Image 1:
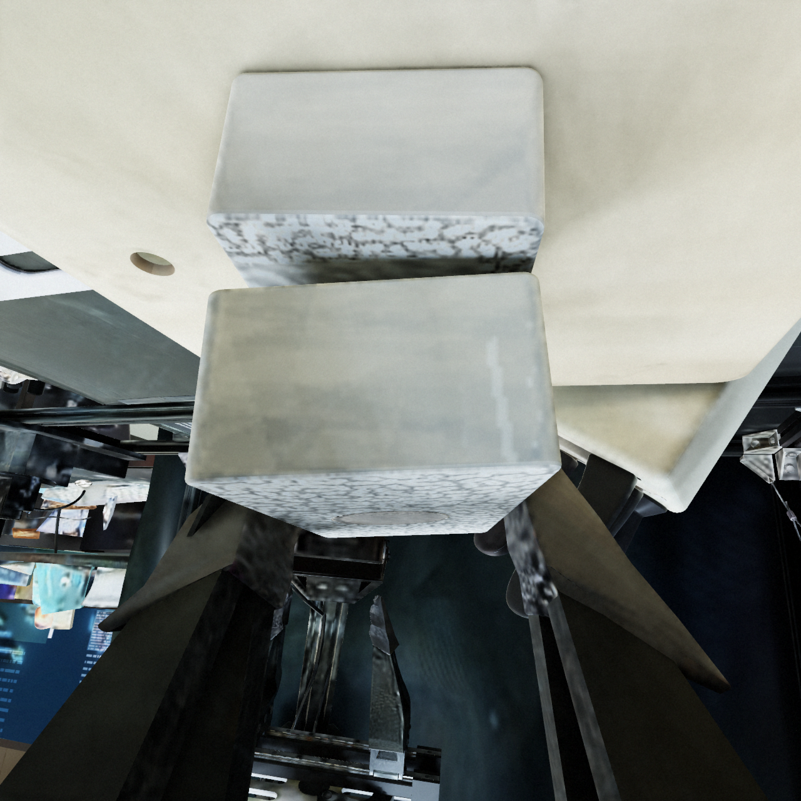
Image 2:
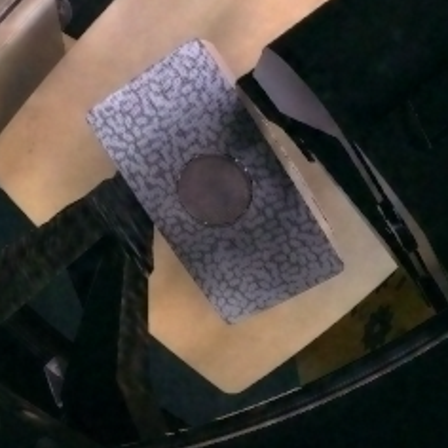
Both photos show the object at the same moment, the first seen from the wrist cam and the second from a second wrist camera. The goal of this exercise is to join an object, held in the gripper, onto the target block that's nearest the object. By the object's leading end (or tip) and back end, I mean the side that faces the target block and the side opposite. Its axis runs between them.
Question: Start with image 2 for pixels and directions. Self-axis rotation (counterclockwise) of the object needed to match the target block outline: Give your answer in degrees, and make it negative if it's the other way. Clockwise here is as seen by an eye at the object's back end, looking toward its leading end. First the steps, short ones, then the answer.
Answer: Across its leading end, its midline runs from [159, 72] to [284, 265]
Matched to the target block, that would run from [157, 73] to [286, 264]
So it's rolled about 1° clockwise
So: 1

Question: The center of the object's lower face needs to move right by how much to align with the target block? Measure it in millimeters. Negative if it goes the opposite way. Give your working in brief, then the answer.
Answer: Leading end at [224, 173], target block at [230, 178]
Gap along the axis ≈ 5.4 mm
Pushed straight on, it lands at [225, 169]
Its miss has a component of 4.9 px left
Scale that way ≈ 3.27 px/mm
Offset = 4.9 / 3.27 = 1.5 mm
So: 1.5

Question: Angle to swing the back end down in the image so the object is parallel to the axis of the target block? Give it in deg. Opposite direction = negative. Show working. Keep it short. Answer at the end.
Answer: Leading end at [224, 173]
20 mm back along its center line: [215, 195]
If it were straight, that would be at [222, 190]
The difference has a component of 5.4 px down in the image
At about 3.92 px/mm, that's 5.4 / 3.92 = 1.4 mm
Its back end leans asin(1.4 / 20) = 4° that way, so its leading end points up in the image
So: -4

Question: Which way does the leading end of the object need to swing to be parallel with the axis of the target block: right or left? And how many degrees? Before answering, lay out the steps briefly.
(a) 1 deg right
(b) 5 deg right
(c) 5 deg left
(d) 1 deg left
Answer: Leading end at [224, 173]
20 mm back along its center line: [215, 195]
If it were straight, that would be at [222, 190]
The difference has a component of 6.9 px left
At about 4.06 px/mm, that's 6.9 / 4.06 = 1.7 mm
Its back end leans asin(1.7 / 20) = 5° that way, so its leading end points right
So: c

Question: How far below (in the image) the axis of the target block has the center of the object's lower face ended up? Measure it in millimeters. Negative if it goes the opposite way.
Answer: -2.6
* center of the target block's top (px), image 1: [395, 355]
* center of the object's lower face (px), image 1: [392, 392]
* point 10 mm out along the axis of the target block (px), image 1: [390, 412]
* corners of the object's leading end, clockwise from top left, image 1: [201, 287], [542, 268], [480, 440], [326, 446]
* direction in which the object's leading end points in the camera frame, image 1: [-0.03, -0.94, 0.33]
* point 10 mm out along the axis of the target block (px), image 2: [229, 186]
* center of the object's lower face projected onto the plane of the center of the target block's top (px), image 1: [395, 362]
